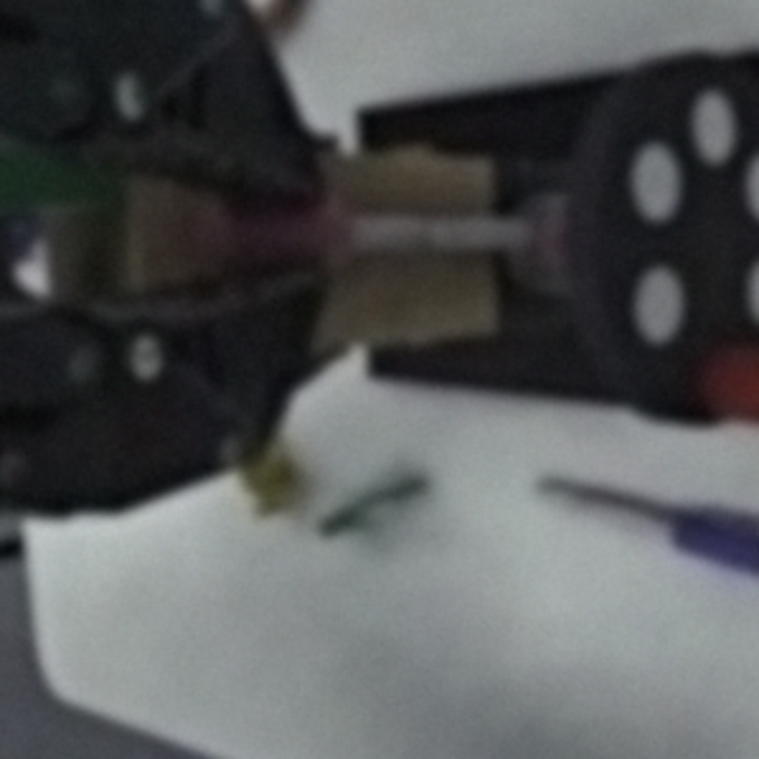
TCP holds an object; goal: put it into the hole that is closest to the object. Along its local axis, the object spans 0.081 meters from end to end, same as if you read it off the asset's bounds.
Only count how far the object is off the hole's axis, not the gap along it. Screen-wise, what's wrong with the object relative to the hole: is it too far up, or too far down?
It's too far up on the screen.

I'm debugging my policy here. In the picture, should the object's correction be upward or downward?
Downward

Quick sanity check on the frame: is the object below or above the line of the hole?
Above

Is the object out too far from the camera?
Yes

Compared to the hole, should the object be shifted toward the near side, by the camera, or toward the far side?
Toward the near side, 2.0 mm.

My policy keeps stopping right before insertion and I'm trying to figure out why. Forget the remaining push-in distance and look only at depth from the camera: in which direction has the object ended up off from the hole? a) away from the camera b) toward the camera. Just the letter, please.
a
